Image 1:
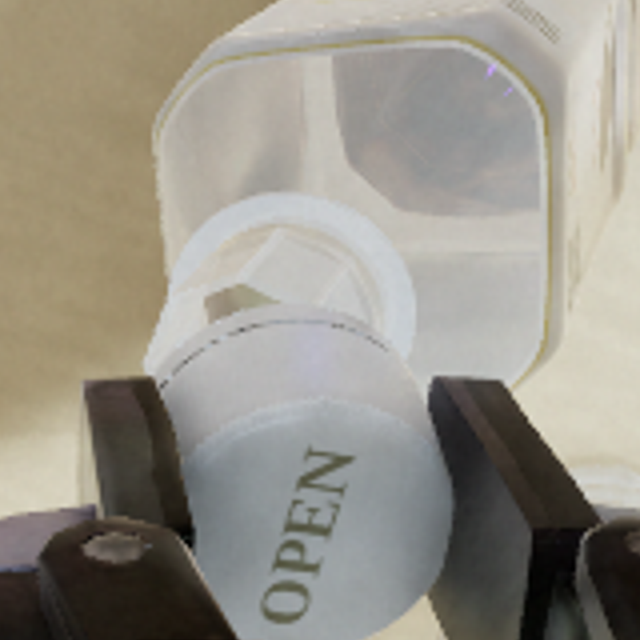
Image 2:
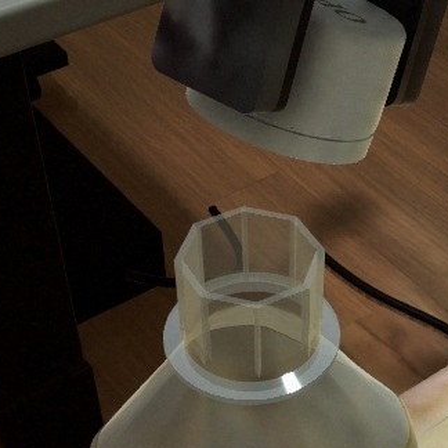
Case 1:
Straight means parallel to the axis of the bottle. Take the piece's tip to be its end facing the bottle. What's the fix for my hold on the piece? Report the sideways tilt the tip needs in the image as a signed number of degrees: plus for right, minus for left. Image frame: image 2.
18°
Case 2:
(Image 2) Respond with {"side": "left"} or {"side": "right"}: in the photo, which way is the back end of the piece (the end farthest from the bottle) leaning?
{"side": "right"}
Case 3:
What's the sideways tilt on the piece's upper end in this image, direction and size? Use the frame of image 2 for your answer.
Right, 18°
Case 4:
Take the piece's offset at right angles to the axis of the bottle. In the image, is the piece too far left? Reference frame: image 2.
No
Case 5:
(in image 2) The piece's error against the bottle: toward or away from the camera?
Away
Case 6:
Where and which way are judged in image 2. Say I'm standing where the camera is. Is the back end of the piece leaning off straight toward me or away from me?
Away
